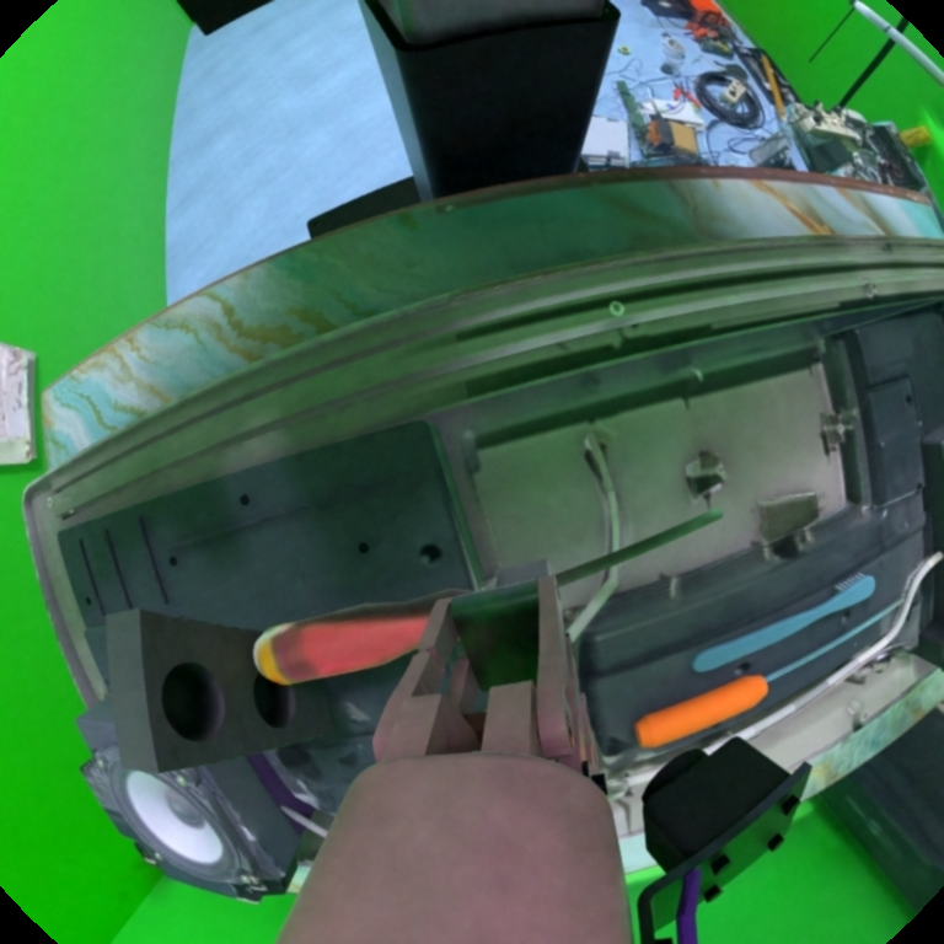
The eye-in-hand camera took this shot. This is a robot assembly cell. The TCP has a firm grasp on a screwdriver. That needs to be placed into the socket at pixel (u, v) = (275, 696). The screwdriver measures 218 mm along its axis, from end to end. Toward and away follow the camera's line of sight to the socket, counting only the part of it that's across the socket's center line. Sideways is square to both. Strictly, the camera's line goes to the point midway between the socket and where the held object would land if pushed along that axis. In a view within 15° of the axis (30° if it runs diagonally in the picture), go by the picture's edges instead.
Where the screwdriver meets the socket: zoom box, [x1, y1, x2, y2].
[180, 510, 440, 770]
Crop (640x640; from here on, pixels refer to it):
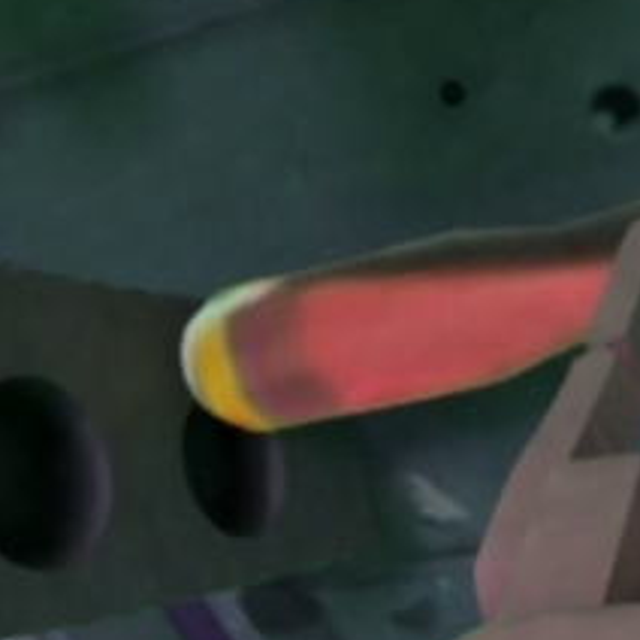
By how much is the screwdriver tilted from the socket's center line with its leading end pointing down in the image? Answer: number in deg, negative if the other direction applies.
1
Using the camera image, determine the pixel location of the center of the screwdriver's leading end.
(216, 365)
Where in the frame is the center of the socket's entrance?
(236, 461)
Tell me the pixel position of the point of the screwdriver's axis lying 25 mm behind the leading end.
(324, 345)
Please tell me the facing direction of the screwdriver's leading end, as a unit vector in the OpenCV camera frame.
[-0.95, 0.30, 0.05]
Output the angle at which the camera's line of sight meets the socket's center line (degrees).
54°
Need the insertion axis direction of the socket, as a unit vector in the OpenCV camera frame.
[-0.95, 0.29, 0.06]
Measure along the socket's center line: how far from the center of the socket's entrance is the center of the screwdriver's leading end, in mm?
1.0 mm
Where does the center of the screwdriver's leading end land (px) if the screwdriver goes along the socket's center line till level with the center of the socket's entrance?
(212, 366)
